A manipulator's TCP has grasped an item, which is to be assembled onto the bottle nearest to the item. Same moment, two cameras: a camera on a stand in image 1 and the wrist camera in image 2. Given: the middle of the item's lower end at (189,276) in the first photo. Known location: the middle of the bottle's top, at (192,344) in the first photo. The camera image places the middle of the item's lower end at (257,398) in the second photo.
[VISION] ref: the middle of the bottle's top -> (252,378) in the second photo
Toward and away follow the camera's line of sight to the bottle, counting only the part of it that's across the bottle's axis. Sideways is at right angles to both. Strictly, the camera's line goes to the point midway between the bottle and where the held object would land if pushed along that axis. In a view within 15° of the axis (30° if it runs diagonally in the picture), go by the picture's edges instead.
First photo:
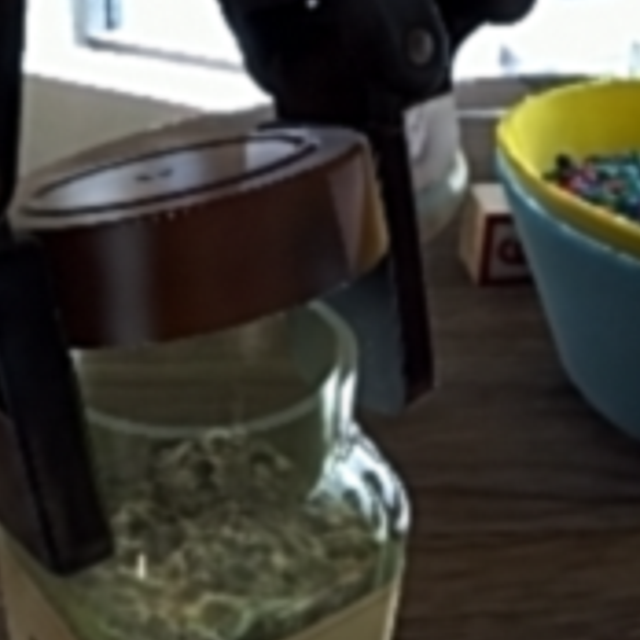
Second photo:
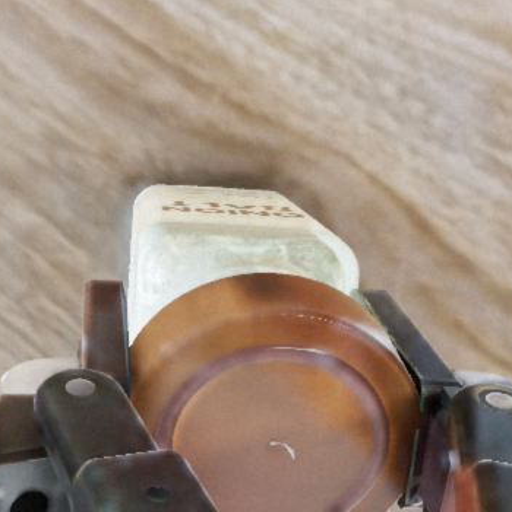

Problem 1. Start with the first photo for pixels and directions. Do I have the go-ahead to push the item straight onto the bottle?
Not yet. Swing the item's rear end 11° to the right and 10° nearer to the camera, pivoting on its leading end. Then slide it straight on.
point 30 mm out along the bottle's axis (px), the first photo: (187,94)
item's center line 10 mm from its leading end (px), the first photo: (170,191)
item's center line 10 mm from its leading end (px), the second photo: (269,436)
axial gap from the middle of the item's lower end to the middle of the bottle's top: 9 mm
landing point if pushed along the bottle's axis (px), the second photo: (251,381)
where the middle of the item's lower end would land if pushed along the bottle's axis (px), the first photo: (189,341)
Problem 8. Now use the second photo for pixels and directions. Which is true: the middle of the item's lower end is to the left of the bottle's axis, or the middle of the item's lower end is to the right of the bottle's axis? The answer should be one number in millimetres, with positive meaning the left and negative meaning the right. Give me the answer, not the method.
0
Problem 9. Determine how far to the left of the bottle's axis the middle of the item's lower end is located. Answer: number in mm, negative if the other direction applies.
0
